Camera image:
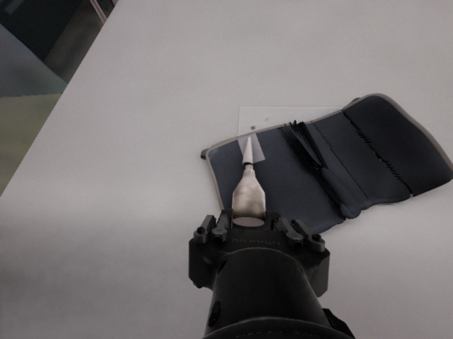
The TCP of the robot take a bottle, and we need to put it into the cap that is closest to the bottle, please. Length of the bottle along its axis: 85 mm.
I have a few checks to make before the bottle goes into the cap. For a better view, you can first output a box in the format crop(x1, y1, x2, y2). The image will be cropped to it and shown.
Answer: crop(200, 120, 300, 220)
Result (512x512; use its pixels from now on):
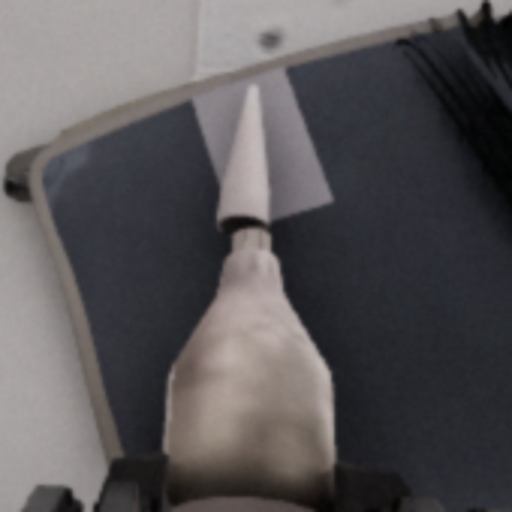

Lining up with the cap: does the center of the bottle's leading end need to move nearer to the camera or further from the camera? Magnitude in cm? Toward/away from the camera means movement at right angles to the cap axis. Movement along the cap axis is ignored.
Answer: 0.26 cm nearer

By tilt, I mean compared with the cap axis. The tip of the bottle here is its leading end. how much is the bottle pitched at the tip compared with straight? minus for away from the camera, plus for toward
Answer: -8.2°

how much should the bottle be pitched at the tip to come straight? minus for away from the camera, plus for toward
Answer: +8.2°

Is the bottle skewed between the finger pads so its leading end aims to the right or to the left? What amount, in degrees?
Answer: 1.0° right
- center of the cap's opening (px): x=242, y=226
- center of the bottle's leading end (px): x=251, y=238
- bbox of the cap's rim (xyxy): [220, 215, 264, 236]
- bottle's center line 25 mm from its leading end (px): x=250, y=310
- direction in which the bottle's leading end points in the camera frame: [0.09, -0.83, 0.55]
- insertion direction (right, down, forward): [0.12, -0.90, 0.43]
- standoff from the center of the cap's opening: 0.26 cm
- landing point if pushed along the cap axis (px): x=252, y=231
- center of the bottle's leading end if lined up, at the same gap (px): x=241, y=234
